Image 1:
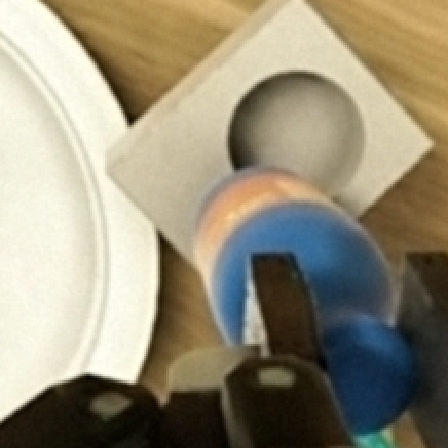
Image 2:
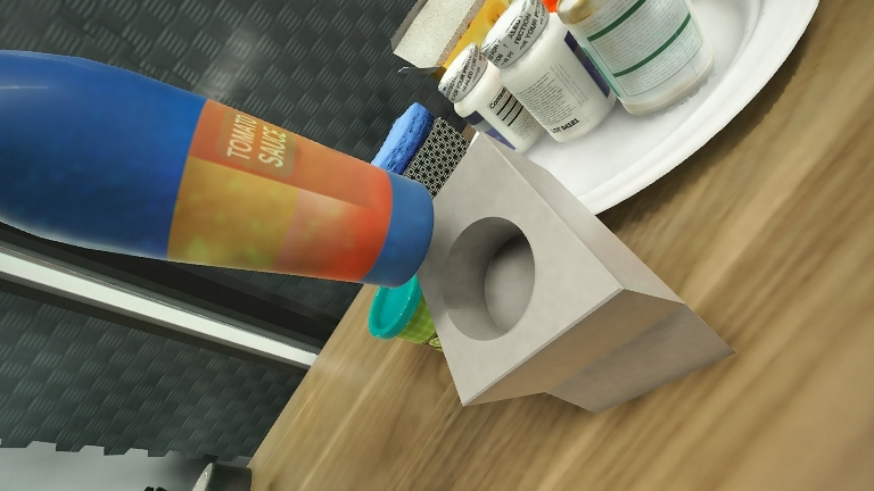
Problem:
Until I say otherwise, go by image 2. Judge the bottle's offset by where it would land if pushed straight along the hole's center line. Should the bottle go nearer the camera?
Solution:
Yes
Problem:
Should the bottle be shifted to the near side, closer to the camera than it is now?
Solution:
Yes
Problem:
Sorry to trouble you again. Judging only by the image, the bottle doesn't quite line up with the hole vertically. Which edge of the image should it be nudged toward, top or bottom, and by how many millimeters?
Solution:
Bottom, 7.0 mm
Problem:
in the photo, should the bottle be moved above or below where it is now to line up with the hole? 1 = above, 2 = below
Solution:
2
